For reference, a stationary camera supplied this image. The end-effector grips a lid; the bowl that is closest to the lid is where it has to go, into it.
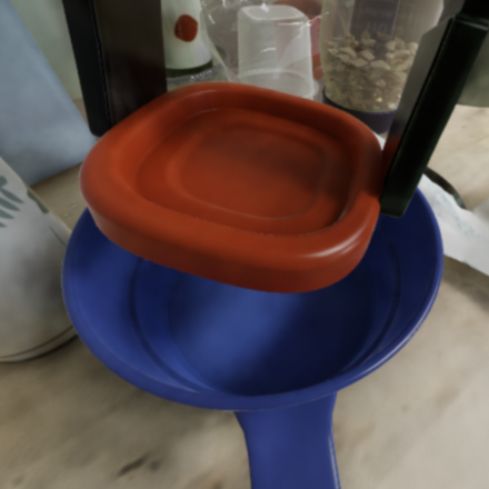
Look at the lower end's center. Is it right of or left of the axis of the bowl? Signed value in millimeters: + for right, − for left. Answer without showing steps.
-1.4
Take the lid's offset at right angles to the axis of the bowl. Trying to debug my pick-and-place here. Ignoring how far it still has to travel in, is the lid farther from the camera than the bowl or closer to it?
Farther
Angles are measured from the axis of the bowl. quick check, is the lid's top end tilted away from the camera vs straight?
no
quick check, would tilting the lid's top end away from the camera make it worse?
no
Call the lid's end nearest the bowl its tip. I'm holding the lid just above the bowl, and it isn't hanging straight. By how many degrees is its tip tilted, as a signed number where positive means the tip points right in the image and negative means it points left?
-5.7°
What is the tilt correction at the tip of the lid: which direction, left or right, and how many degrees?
Right, 5.7°
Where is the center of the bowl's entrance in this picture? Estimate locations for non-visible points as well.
[264, 209]
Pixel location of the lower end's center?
[255, 176]
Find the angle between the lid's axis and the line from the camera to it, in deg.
52.1
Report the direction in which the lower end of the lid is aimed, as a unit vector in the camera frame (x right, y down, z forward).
[-0.14, 0.60, 0.79]
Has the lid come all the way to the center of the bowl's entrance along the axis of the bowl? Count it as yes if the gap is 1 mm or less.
no
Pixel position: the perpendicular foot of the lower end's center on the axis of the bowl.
[260, 178]
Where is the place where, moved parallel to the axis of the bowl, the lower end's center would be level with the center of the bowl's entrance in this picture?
[259, 207]
